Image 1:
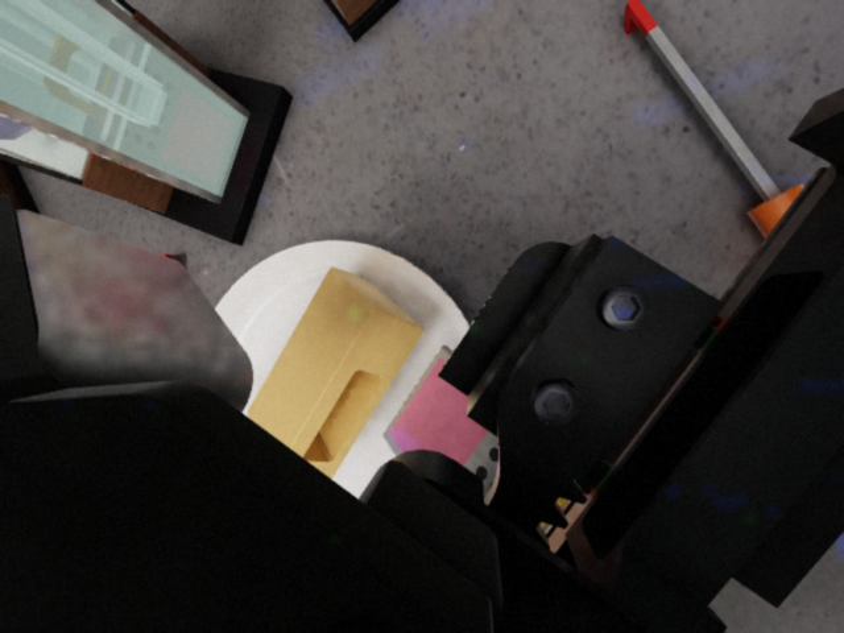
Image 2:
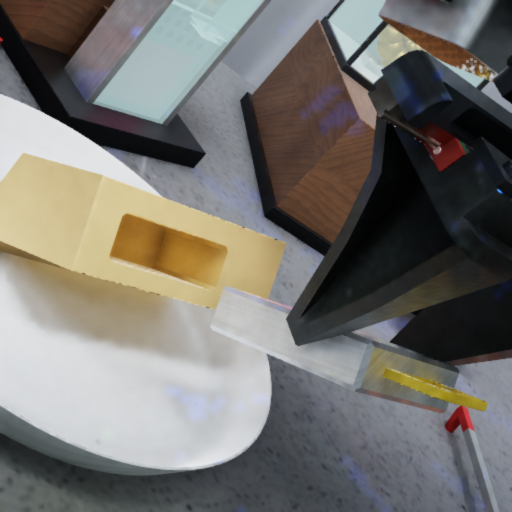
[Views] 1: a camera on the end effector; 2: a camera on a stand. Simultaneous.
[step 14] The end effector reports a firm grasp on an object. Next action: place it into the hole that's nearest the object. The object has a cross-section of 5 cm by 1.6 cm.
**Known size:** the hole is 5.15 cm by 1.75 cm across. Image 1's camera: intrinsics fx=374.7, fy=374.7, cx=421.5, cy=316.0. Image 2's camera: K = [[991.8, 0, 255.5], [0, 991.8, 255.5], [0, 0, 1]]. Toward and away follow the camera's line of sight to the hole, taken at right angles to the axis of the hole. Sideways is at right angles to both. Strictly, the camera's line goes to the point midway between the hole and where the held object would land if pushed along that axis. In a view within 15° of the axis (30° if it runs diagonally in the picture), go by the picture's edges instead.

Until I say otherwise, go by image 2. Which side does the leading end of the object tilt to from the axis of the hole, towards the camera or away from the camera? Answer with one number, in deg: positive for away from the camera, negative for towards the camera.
1
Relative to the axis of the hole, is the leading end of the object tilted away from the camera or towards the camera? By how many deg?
1° away
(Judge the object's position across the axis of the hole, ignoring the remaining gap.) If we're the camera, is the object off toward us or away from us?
away from us
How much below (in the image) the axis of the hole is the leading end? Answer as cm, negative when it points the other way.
1.12
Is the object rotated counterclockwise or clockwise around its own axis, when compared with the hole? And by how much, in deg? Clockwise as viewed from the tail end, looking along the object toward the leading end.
1° clockwise
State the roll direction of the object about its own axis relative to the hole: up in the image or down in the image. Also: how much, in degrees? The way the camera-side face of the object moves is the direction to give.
1° up
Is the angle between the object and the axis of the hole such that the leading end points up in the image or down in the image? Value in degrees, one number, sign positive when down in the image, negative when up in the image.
0
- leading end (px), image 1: (421,393)
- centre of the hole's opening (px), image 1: (343,418)
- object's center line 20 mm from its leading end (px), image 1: (447,422)
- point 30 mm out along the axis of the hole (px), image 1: (371,463)
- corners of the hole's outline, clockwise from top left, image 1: (356,368), (384,377), (331,462), (300,460)
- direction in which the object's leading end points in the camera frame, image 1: [-0.53, -0.45, 0.72]
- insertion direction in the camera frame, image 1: [-0.54, -0.43, 0.72]
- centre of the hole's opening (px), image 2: (171,253)
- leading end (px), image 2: (262,320)
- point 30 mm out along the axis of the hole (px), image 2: (227,272)
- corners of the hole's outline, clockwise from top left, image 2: (124,211), (229,247), (214,291), (107,260)
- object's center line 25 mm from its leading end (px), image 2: (311,339)
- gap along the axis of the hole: 2.19 cm
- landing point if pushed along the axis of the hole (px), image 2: (223,305)
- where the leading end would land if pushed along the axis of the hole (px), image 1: (397,367)
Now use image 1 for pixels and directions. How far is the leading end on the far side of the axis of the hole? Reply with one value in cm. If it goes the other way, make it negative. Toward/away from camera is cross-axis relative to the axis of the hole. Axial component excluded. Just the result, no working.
-0.41
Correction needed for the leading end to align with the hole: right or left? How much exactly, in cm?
3.45 cm left
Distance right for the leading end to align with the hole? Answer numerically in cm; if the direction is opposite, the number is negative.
-3.45
